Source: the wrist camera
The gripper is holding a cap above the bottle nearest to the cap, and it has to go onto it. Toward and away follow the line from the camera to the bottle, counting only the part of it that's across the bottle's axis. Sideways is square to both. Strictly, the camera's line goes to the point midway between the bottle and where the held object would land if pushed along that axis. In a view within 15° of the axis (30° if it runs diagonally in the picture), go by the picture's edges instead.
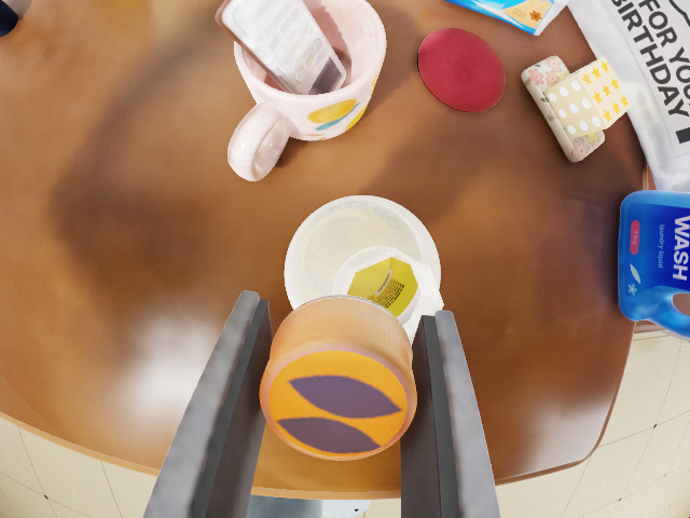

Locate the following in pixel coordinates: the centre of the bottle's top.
(391, 307)

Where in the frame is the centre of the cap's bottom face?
(341, 359)

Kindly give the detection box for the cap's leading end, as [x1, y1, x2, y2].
[273, 293, 411, 412]

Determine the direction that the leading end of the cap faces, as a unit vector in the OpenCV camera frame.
[0.04, -0.24, 0.97]

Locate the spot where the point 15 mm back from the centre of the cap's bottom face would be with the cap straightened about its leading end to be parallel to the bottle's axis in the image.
(345, 387)

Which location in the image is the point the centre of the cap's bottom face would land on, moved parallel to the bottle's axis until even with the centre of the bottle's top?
(340, 350)

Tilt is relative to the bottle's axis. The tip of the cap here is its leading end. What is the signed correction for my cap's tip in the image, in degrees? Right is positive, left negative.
-8.3°

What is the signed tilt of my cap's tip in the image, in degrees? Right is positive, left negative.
8.3°

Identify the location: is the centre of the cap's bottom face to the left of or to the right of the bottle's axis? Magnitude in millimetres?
left, 16.3 mm

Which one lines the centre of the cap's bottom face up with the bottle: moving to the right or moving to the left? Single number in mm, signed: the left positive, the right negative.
-16.3

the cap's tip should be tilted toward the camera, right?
no

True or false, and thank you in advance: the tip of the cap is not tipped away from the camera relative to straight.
True

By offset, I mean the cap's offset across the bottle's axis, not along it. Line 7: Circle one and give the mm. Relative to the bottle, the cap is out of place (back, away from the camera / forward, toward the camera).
Back, away from the camera, 5.7 mm

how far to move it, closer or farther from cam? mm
closer, 5.7 mm

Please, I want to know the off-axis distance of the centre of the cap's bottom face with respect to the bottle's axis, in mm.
17.2 mm
